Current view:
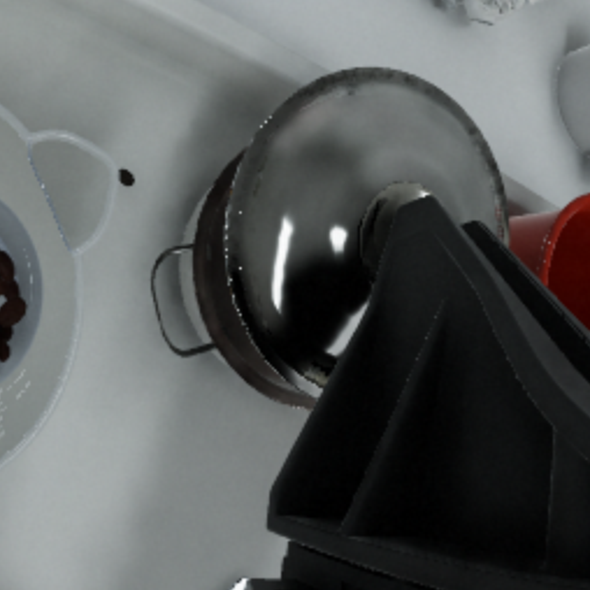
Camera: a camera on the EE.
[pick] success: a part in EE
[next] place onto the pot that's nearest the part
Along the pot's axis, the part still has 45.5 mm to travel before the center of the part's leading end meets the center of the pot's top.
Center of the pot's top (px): (332, 265)
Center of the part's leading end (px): (389, 239)
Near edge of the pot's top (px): (192, 285)
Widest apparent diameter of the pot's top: 288 px
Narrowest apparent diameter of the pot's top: 248 px
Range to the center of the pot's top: 19.4 cm
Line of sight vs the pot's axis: 30.6 degrees
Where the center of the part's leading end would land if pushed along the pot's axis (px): (309, 252)
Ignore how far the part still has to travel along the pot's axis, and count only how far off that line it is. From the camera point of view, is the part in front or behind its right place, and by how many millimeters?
In front, 8.3 mm
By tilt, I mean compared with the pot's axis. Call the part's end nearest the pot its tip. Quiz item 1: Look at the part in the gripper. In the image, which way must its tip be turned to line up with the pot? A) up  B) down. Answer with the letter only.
B
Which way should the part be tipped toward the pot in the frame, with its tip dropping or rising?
dropping
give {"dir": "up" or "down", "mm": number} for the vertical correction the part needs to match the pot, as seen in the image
{"dir": "down", "mm": 5.6}
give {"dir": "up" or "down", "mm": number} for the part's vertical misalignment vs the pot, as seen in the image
{"dir": "up", "mm": 5.6}
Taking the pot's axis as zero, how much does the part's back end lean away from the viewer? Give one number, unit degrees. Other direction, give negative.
-1.3
